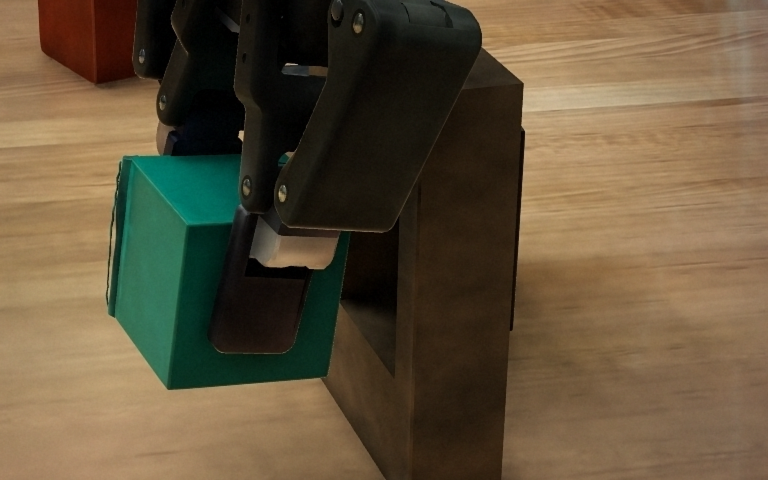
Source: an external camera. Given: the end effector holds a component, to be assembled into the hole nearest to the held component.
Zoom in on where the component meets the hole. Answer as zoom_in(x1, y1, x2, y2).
zoom_in(80, 90, 470, 480)
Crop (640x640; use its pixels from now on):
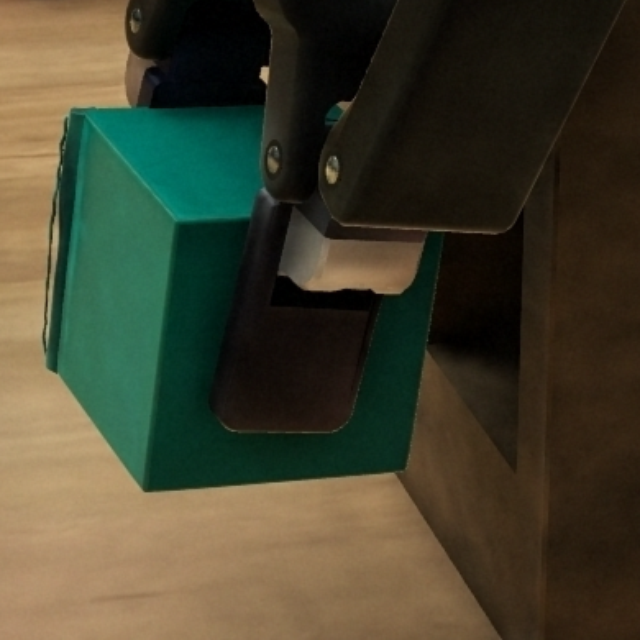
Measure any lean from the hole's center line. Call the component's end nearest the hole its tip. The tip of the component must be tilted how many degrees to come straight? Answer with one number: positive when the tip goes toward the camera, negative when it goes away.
+9°
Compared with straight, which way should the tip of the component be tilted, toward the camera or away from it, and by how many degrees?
Toward the camera, 9°
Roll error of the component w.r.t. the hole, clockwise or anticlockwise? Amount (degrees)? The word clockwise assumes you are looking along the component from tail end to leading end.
clockwise, 1°
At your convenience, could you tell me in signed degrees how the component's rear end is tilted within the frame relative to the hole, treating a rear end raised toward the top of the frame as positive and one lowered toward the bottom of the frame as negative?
+4°
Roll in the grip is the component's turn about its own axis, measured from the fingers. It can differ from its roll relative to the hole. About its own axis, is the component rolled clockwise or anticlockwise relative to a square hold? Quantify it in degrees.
0°
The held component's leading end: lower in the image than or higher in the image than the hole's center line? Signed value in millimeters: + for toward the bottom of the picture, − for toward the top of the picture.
-1
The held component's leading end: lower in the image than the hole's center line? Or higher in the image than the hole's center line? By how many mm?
higher, 1 mm
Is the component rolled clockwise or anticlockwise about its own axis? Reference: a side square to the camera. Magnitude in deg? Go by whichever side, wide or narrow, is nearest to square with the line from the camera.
clockwise, 26°
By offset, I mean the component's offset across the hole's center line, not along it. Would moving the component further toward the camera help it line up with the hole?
No
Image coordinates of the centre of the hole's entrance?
(471, 278)
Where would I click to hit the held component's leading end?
(371, 283)
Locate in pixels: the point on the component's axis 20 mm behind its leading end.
(254, 289)
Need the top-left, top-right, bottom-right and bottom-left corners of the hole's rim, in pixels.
(427, 89), (524, 202), (516, 476), (424, 346)
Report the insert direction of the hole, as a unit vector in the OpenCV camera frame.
[0.94, -0.12, 0.31]
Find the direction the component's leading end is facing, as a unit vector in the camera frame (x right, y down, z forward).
[0.89, -0.04, 0.45]
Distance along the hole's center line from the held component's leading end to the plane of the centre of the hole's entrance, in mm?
17 mm
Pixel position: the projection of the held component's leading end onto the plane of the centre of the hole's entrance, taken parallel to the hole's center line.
(474, 269)
